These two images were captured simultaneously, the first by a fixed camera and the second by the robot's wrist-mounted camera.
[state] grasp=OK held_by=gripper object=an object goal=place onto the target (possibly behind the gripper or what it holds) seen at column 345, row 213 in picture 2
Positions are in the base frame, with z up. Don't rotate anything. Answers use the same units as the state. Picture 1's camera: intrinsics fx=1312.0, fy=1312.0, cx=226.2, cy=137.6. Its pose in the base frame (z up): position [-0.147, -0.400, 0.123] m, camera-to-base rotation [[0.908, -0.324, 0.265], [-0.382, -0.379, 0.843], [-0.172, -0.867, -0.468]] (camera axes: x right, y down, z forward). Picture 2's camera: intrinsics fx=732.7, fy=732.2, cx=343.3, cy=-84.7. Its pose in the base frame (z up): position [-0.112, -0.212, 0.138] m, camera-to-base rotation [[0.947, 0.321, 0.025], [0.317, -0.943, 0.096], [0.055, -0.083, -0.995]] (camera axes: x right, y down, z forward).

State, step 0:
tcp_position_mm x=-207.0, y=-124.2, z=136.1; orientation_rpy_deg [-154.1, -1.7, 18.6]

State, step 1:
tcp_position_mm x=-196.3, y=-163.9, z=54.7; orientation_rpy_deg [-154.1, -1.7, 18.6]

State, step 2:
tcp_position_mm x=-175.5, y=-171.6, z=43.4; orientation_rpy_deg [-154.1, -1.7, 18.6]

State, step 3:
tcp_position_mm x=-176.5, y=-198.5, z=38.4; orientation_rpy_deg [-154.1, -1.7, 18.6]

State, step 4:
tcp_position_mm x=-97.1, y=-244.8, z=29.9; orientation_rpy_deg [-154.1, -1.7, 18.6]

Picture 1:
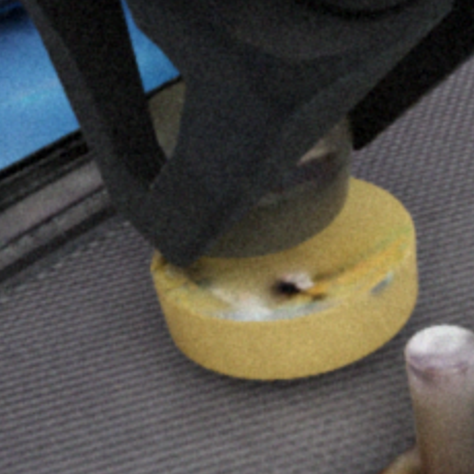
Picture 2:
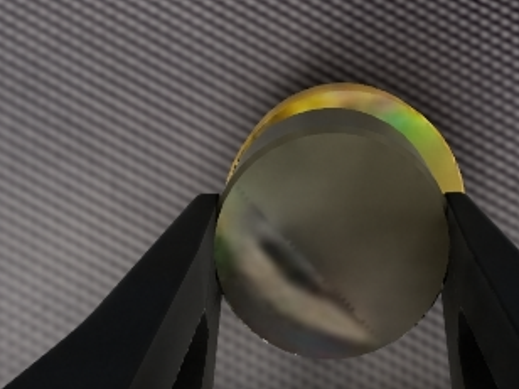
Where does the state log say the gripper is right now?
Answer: x=-97.1, y=-244.8, z=29.9
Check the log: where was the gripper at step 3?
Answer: x=-176.5, y=-198.5, z=38.4
